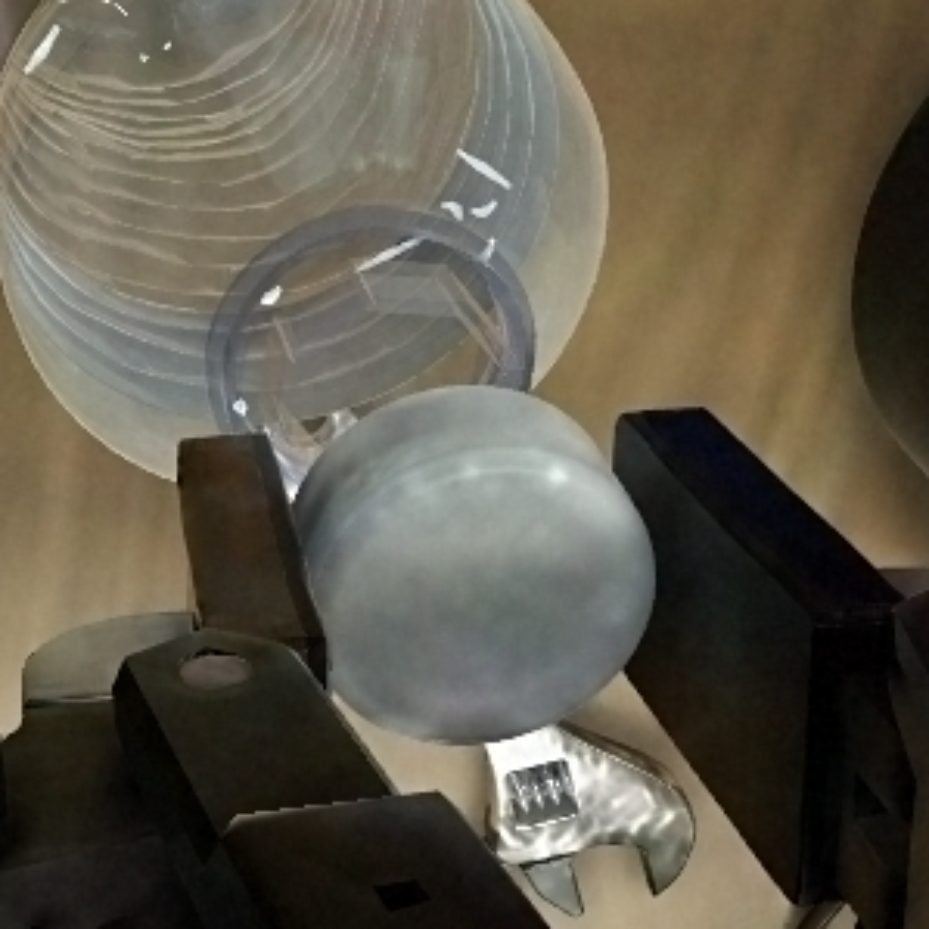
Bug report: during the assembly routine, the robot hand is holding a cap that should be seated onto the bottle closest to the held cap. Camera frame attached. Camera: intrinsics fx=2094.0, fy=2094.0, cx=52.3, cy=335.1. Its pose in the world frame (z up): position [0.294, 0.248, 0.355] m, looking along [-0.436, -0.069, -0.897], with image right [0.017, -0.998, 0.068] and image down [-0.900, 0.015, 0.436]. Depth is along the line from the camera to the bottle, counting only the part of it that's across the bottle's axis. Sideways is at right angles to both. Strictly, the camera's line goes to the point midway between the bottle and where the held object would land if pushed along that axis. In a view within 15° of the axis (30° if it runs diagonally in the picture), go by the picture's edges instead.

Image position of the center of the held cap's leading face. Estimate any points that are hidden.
(449, 533)

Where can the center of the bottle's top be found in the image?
(396, 408)

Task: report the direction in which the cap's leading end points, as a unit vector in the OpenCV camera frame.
[-0.05, -0.48, 0.88]

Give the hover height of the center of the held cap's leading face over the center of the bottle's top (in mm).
16.0 mm

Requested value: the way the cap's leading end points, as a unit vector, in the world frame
[0.05, -0.02, -1.00]

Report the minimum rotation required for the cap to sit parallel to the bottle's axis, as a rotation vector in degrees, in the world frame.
[1, 3, 0]

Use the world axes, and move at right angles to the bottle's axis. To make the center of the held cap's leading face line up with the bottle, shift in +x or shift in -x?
+x

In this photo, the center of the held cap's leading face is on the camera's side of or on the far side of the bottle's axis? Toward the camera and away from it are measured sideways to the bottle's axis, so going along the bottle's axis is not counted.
far side

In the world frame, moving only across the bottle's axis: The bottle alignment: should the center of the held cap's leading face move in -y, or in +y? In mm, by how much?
+y, 0.9 mm

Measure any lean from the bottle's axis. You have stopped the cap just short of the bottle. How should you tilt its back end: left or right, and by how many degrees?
Right, 2°

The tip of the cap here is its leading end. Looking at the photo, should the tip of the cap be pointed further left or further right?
It should be pointed further left.
